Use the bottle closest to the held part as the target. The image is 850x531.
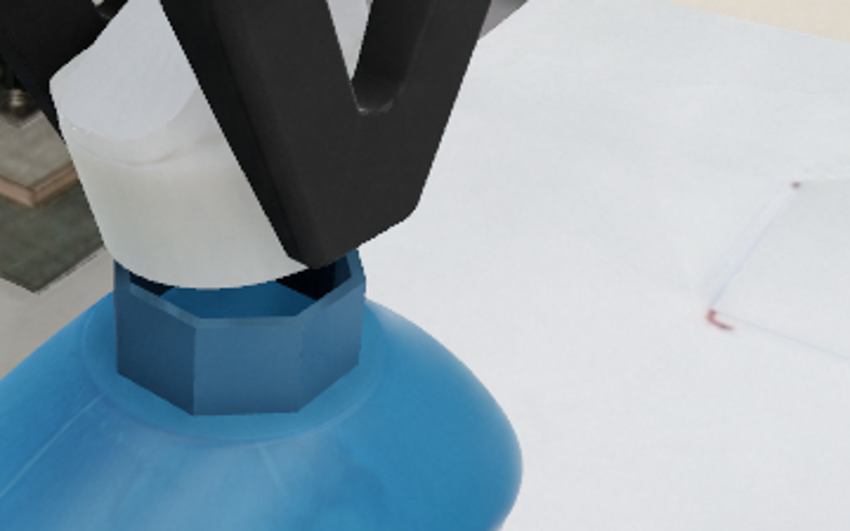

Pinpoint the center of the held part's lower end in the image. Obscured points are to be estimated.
(250, 188)

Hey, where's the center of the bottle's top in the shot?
(237, 253)

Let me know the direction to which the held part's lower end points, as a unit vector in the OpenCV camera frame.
[0.23, 0.77, 0.60]

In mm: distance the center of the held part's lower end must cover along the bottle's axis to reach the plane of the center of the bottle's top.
4.9 mm

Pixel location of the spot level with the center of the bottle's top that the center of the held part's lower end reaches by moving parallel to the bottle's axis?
(249, 229)

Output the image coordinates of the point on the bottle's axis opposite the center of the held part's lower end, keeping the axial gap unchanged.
(239, 212)

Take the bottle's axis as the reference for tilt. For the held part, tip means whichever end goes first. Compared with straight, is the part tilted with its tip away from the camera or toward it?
It's tilted with its tip away from the camera.

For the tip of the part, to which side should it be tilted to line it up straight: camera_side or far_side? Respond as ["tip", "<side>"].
["tip", "camera_side"]

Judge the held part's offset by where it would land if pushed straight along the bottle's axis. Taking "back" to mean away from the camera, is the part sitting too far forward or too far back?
too far back

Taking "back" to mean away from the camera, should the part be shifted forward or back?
forward

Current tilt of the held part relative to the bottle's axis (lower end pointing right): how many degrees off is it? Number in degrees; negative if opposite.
15.4

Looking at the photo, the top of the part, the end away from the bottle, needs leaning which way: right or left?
right

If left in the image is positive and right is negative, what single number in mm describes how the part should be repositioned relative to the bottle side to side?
+1.1 mm
